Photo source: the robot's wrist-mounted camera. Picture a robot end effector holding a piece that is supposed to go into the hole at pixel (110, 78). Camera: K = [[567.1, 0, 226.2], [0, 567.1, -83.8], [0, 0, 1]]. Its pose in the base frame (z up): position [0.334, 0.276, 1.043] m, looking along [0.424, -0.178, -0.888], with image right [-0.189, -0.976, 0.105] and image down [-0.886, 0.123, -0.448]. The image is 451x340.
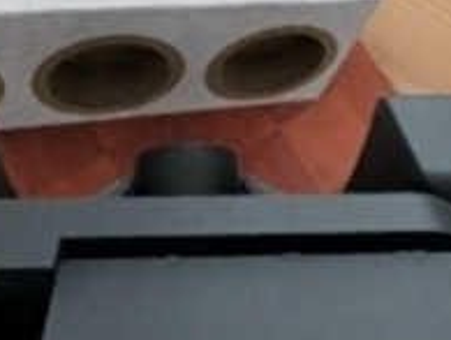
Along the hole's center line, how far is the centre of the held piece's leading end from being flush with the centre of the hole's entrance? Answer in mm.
23 mm
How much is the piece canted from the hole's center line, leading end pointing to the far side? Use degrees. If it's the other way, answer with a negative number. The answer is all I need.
-6
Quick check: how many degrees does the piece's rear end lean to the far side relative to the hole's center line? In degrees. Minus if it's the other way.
6
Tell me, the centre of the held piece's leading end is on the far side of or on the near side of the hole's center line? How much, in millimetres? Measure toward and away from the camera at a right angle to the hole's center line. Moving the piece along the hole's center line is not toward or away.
Far side, 9 mm
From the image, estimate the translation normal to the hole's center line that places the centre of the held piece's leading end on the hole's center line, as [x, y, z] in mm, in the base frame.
[2.8, 18.2, 8.4]
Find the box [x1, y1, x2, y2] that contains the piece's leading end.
[134, 142, 240, 173]
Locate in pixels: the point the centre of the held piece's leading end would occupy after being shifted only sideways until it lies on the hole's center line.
[117, 159]
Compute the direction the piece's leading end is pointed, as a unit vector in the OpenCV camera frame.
[-0.03, -0.78, 0.63]
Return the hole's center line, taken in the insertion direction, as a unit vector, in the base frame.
[0.95, 0.00, -0.32]
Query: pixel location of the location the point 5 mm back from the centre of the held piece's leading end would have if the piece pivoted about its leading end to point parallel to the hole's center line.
[190, 177]
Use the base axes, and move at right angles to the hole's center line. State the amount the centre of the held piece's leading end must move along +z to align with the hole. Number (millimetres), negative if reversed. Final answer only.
8
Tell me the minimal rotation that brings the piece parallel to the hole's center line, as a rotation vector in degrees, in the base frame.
[3, 6, 10]
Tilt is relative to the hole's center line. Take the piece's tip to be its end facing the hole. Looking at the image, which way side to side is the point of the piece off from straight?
Right
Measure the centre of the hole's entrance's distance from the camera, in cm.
17.0 cm
